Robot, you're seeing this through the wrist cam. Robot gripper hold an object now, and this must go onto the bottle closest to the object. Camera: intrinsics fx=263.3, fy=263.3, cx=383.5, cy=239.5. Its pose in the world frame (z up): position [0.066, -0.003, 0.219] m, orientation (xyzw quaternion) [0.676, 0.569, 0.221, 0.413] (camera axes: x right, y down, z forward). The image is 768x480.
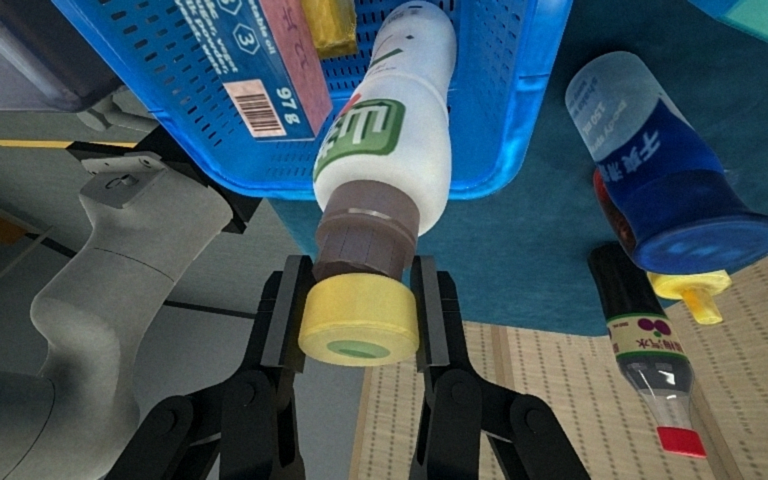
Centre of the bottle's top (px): (356, 282)
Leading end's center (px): (362, 301)
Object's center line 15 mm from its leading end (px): (359, 341)
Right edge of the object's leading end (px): (413, 305)
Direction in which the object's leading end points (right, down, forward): [-0.01, -0.76, 0.65]
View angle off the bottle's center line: 66°
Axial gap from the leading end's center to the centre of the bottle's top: 5 mm
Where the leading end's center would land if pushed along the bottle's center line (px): (365, 288)

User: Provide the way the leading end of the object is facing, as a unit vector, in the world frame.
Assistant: [0.06, -0.20, -0.98]

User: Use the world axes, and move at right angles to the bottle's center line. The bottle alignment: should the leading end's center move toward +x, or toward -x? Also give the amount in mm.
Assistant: -x, 4 mm

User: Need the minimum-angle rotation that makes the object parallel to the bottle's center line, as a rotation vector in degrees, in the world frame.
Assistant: [11, 3, 0]

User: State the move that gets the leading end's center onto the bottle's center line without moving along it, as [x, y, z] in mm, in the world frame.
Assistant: [-4.2, -2.2, 0.0]

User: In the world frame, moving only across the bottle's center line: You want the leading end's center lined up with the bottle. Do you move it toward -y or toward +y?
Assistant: -y

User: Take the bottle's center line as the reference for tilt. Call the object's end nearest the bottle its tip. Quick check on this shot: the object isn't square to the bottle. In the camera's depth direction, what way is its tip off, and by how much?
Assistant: Away from the camera, 8°

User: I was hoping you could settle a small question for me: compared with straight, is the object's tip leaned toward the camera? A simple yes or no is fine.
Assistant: No

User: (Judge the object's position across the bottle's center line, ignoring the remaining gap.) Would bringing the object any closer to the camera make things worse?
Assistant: No
